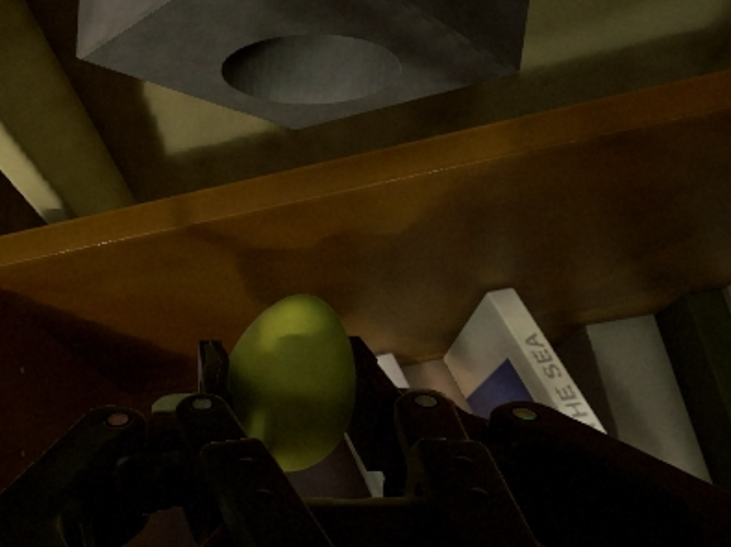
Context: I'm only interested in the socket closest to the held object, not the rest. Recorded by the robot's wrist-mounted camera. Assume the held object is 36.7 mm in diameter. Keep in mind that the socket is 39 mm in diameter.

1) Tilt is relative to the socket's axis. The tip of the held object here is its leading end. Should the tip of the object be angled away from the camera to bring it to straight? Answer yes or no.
yes
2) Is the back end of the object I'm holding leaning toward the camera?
No.
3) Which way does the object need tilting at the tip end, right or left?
Left
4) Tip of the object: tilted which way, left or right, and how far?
6° to the right
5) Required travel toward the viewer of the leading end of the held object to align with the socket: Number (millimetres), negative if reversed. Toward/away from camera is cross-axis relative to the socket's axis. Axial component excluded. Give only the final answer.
8
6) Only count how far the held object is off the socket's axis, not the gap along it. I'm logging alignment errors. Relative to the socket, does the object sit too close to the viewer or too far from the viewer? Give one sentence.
It sits too far from the viewer.
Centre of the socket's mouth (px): (308, 74)
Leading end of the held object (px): (309, 298)
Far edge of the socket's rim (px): (306, 104)
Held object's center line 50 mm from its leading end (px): (274, 442)
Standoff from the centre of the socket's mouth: 50 mm
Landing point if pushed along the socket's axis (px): (330, 86)
